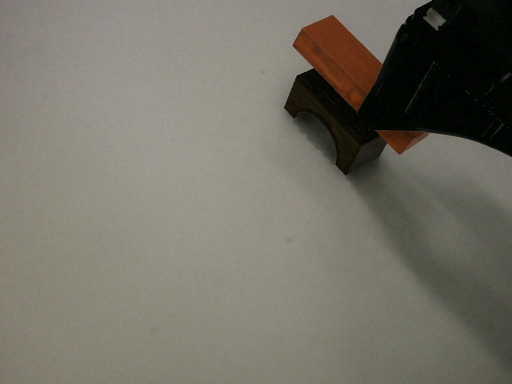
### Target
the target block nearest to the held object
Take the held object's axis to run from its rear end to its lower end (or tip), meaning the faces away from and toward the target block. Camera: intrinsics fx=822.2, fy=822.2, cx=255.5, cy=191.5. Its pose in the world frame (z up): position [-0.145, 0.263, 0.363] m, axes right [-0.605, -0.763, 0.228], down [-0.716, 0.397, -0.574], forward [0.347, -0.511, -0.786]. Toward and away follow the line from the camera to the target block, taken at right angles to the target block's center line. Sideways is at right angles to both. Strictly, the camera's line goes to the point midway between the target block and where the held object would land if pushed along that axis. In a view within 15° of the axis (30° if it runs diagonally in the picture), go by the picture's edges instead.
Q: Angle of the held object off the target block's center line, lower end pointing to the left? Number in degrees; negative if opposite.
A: 8
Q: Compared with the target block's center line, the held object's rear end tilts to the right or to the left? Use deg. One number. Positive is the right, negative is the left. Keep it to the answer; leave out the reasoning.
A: 8
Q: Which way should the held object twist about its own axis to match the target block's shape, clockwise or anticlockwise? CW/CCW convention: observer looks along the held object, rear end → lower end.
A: clockwise
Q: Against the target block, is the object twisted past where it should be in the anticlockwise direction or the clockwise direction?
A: anticlockwise
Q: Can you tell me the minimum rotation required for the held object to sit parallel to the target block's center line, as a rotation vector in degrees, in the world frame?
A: [-8, 4, 0]
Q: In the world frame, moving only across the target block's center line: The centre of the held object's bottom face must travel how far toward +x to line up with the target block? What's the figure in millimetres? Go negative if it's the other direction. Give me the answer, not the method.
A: 4.1
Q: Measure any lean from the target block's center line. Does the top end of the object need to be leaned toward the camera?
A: Yes
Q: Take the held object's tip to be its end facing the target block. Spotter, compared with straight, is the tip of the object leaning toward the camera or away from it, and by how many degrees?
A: Toward the camera, 5°
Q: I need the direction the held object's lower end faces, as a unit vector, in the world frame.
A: [0.07, 0.14, -0.99]
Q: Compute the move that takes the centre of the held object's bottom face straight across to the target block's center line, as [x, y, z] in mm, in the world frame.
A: [4.1, 0.9, 0.0]
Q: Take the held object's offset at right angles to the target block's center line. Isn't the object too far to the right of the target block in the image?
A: Yes
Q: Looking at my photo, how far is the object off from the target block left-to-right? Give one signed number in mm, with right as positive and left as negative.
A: +4.1 mm
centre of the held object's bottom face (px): (358, 91)
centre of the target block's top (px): (346, 101)
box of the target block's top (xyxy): [295, 59, 397, 146]
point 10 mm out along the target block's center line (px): (351, 89)
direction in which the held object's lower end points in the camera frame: [-0.37, 0.57, 0.73]
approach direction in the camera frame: [-0.23, 0.57, 0.79]
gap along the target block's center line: 12.1 mm
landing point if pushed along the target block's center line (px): (352, 105)
